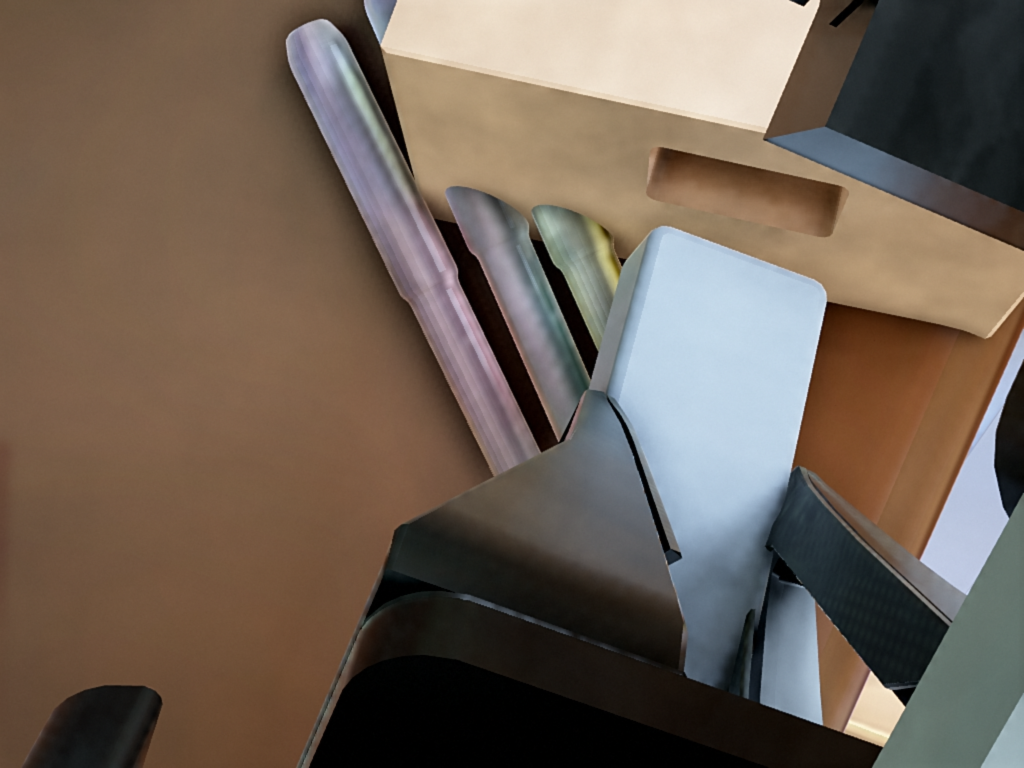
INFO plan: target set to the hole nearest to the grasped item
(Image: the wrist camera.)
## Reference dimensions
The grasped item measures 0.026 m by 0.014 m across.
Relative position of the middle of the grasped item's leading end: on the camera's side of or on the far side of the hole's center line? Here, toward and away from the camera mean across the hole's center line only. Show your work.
Leading end at [725, 268], hole at [743, 193]
Gap along the axis ≈ 9.4 mm
Pushed straight in, it lands at [740, 209]
Its miss has a component of 16.5 px away from the camera
Scale that way ≈ 3.59 px/mm
Offset = 16.5 / 3.59 = 4.6 mm
Answer: far side
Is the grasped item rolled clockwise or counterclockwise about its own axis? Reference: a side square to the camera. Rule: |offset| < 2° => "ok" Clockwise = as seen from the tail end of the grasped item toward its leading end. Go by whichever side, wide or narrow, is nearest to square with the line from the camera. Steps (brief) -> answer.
Across its leading end, its midline runs from [640, 237] to [809, 299]
Square to the camera, that would run from [635, 248] to [817, 289]
So it's rolled about 17° clockwise
Answer: clockwise
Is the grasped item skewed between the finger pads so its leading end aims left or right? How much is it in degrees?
2° left
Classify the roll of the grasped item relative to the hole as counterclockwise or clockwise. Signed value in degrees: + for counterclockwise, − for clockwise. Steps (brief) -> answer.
Across its leading end, its midline runs from [640, 237] to [809, 299]
Matched to the hole, that would run from [635, 248] to [817, 289]
So it's rolled about 16° clockwise
Answer: -16
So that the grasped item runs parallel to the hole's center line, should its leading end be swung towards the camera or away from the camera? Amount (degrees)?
0°
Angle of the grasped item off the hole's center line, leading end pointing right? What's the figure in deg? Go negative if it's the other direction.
0
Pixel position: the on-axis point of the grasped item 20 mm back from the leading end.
[693, 400]
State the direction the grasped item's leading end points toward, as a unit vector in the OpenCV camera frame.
[0.27, -0.91, 0.32]
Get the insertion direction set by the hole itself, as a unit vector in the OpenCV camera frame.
[0.27, -0.91, 0.32]
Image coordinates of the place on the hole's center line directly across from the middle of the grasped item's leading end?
[728, 253]
